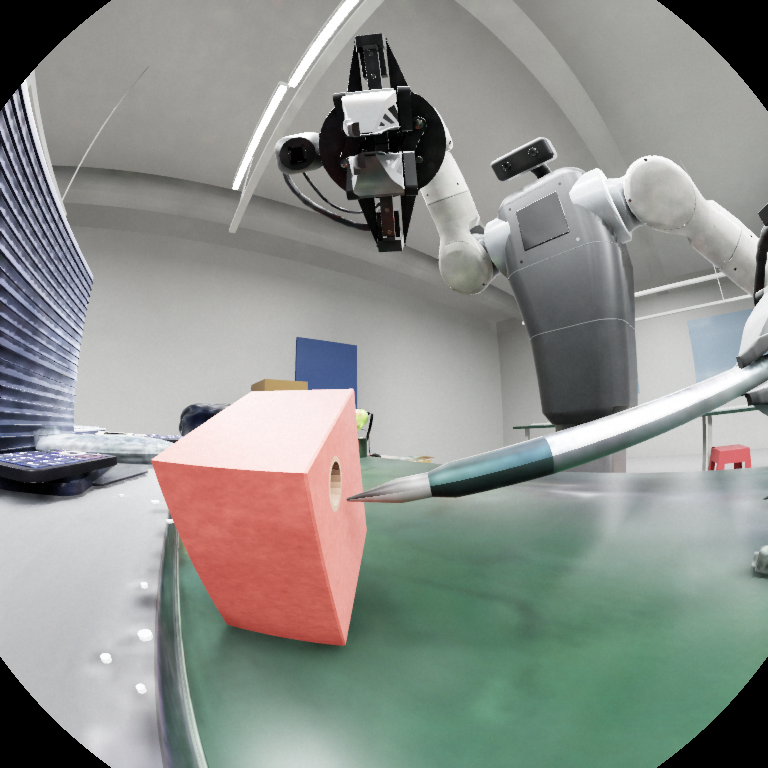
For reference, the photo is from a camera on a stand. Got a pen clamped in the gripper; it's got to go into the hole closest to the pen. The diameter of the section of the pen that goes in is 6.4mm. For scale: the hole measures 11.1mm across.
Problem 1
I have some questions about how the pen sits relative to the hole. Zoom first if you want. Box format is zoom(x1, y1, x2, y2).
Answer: zoom(300, 410, 470, 580)
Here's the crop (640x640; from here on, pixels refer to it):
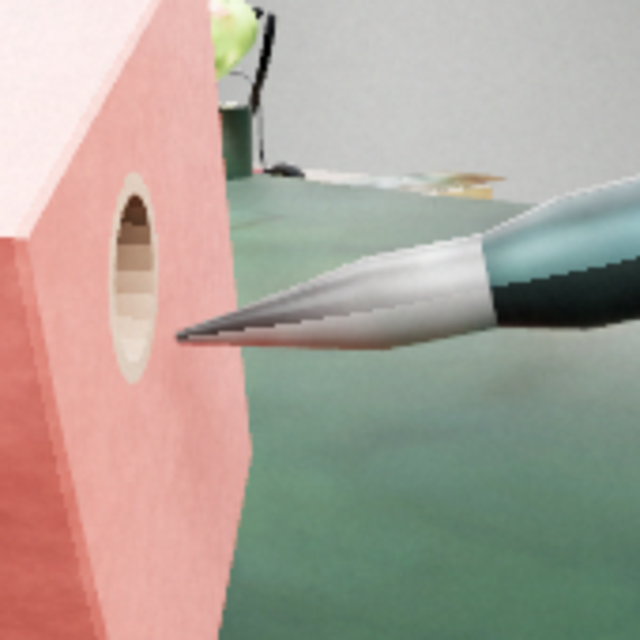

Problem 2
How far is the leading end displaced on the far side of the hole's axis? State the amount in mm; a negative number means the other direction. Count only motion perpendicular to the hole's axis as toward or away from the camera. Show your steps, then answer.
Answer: Leading end at (176, 337), hole at (135, 277)
Gap along the axis ≈ 1.1 mm
Pushed straight in, it lands at (161, 337)
Its miss has a component of 26.8 px to the far side
Scale that way ≈ 3.19 px/mm
Offset = 26.8 / 3.19 = 8.4 mm
Answer: 8.4

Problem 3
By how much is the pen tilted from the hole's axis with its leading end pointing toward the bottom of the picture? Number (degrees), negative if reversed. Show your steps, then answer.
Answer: Leading end at (176, 337)
30 mm back along its center line: (596, 258)
If it were straight, that would be at (601, 331)
The difference has a component of 73.3 px toward the top of the picture
At about 14.2 px/mm, that's 73.3 / 14.2 = 5.2 mm
Its rear end leans asin(5.2 / 30) = 10° that way, so its leading end points toward the bottom of the picture
Answer: 10

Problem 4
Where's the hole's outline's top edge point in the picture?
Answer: (137, 192)

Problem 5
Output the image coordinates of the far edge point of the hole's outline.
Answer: (153, 280)

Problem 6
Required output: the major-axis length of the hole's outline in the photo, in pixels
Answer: 168 px

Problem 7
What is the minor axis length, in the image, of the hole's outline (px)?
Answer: 39 px

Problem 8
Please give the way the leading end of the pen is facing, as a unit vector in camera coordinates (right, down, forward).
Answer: [-0.97, 0.22, 0.11]

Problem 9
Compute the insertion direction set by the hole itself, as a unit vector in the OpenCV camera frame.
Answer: [-1.00, 0.03, 0.08]

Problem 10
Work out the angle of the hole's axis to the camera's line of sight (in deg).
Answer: 77 degrees

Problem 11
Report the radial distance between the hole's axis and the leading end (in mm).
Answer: 9.3 mm
